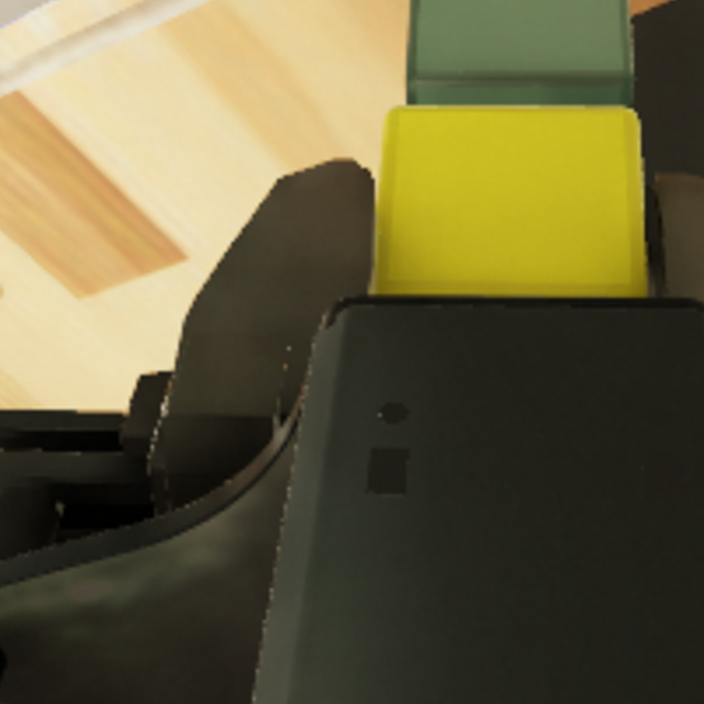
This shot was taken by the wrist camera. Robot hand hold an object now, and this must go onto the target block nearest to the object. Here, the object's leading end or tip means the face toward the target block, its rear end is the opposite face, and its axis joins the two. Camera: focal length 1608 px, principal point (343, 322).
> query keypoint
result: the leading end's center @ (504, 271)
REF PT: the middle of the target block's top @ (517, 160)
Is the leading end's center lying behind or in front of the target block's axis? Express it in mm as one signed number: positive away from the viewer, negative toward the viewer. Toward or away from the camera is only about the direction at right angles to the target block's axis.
1
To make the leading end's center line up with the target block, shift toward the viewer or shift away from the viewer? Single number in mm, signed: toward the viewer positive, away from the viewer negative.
1
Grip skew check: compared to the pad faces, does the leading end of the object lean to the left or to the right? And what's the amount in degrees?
Hard to tell from this view: probably between 18° left and 11° right. I'd look again from closer, or from another side.
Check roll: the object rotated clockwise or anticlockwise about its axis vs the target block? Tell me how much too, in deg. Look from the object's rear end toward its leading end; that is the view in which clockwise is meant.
1° clockwise
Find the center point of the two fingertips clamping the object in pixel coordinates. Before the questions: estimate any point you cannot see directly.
(507, 248)
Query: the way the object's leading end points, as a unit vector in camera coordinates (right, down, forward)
[0.07, -0.79, 0.62]
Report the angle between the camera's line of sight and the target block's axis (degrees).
46
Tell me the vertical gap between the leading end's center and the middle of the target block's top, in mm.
19
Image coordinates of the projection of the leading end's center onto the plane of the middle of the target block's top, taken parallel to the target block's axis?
(504, 165)
